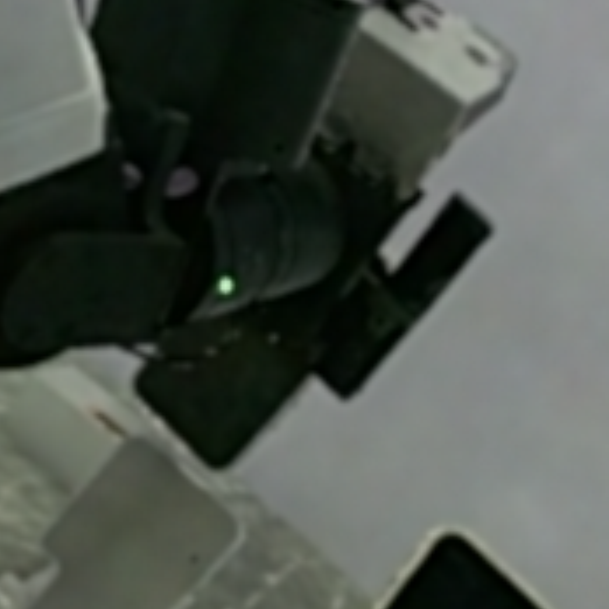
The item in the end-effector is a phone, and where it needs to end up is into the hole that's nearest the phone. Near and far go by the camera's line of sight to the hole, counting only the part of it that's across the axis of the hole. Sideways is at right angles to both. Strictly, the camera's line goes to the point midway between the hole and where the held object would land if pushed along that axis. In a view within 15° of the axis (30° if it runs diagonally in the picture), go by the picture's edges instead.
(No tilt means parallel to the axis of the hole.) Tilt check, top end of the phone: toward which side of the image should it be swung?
Left
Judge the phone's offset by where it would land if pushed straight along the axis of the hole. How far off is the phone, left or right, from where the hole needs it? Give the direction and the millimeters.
3 mm right
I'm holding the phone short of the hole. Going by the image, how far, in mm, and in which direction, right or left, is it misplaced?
3 mm, right
